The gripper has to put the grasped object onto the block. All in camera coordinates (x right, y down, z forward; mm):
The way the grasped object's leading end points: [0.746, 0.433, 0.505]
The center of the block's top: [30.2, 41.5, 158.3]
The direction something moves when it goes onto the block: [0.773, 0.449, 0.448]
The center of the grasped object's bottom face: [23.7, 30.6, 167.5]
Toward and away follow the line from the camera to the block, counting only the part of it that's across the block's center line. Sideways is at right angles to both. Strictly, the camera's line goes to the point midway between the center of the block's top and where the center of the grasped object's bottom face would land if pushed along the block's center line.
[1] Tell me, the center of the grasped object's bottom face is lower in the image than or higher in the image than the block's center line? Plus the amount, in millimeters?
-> higher, 8 mm
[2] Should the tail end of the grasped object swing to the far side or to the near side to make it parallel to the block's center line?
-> far side
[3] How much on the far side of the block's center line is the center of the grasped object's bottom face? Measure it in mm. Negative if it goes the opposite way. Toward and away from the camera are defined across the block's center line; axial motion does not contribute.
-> 12
